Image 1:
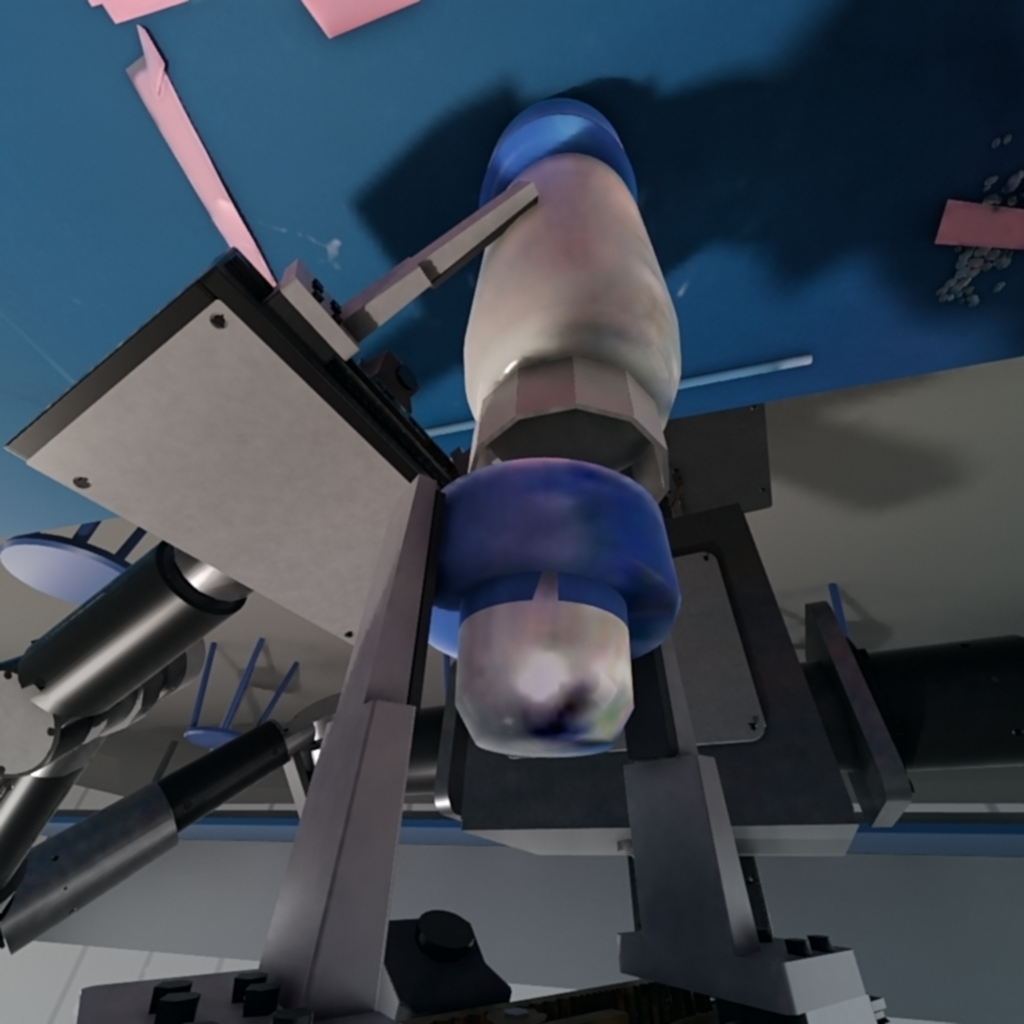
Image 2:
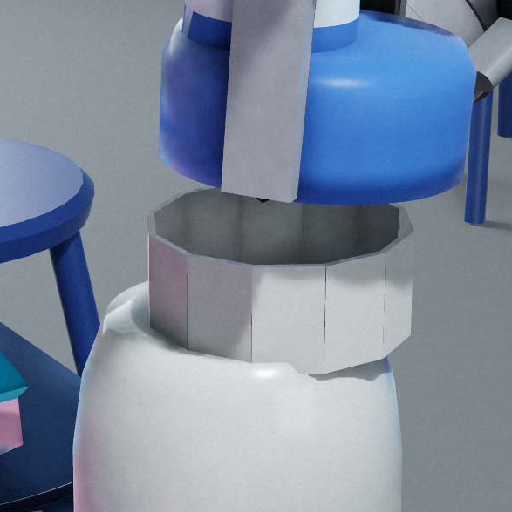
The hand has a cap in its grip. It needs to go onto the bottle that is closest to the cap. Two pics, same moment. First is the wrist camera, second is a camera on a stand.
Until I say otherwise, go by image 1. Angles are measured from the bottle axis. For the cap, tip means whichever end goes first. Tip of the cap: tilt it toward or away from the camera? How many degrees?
Away, 4°
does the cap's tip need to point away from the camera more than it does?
yes
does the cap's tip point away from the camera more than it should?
no
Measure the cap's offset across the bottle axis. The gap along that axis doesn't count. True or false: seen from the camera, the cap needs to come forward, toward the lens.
True
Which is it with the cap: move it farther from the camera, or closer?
Move it closer to the camera, 3.7 mm.
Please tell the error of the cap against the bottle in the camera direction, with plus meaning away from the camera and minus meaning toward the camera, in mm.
+3.7 mm
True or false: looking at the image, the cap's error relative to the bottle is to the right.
False
